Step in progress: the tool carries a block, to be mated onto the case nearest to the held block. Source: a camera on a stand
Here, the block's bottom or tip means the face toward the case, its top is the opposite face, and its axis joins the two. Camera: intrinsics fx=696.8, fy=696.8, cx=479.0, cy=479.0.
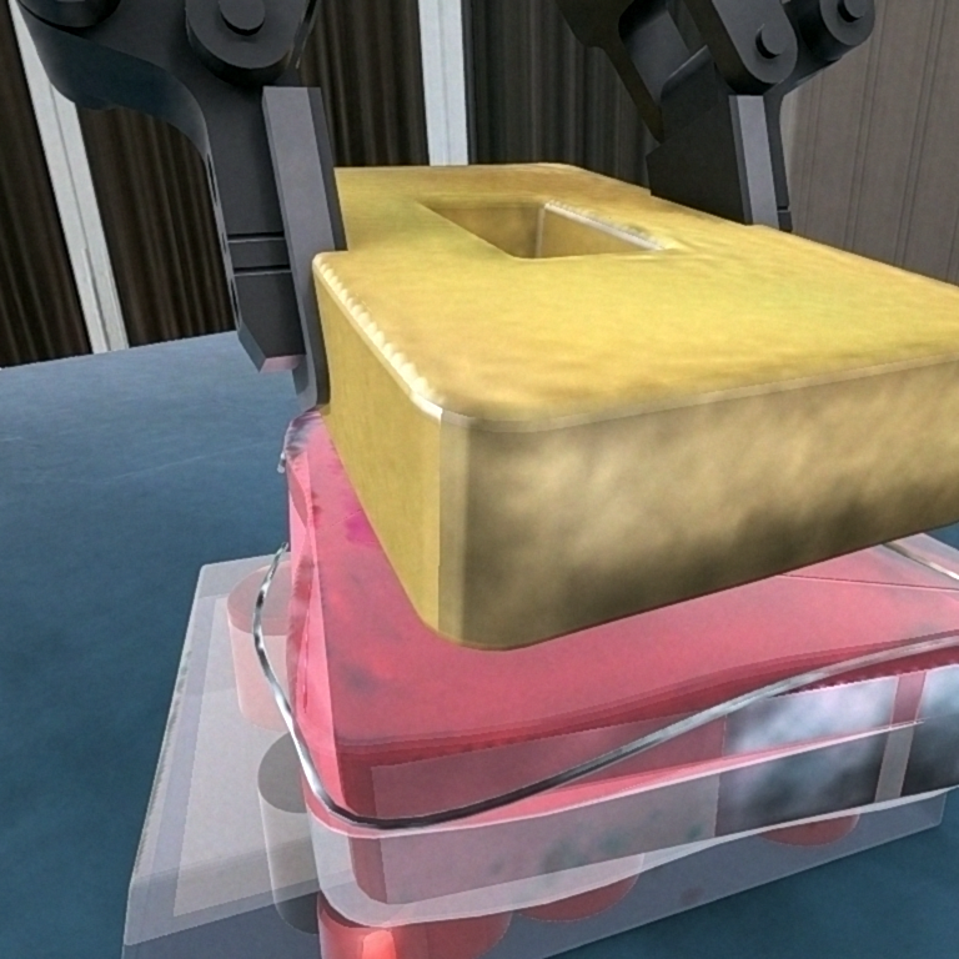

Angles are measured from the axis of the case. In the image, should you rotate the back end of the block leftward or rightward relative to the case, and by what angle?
Leftward, 5.2°
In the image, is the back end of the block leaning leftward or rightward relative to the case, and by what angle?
Rightward, 5.2°
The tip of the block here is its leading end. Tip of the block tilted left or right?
Left
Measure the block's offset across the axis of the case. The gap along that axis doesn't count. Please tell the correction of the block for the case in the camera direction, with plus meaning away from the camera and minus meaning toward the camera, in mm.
-1.0 mm
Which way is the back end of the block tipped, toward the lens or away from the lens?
Toward the lens
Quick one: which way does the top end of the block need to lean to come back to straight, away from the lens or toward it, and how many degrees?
Away from the lens, 11.2°
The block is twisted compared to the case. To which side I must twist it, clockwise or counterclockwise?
Clockwise
